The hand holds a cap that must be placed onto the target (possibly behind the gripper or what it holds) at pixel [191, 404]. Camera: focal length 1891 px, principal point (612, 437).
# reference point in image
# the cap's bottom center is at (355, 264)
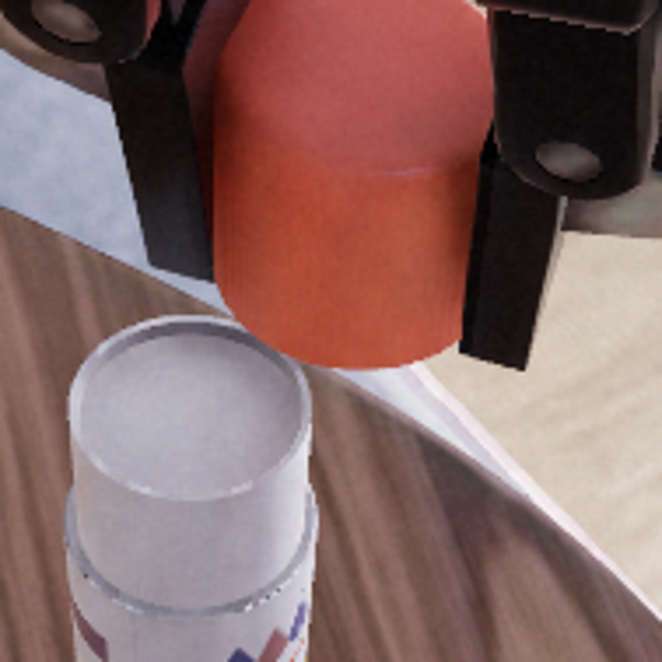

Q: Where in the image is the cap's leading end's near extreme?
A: (354, 372)
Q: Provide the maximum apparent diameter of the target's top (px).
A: 243
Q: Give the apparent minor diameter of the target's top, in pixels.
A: 185
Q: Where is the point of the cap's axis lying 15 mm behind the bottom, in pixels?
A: (364, 151)
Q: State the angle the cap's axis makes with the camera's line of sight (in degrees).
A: 43
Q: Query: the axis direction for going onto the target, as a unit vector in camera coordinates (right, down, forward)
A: [-0.17, 0.61, 0.77]
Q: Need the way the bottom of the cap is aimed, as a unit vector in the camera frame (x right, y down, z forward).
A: [-0.16, 0.61, 0.78]
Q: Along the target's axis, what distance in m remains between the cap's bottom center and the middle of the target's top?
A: 0.0170 m
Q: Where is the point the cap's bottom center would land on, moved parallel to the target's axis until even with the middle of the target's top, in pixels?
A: (344, 376)
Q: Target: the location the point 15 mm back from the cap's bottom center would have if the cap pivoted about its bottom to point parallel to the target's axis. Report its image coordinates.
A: (366, 150)
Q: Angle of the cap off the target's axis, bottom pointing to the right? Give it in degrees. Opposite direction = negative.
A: +1
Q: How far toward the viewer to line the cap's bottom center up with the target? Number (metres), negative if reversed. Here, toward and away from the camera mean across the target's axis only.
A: +0.0046
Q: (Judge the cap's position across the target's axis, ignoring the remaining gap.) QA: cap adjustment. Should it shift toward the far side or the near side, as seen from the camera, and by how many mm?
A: Near side, 4.6 mm
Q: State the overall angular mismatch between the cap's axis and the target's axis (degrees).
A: 1
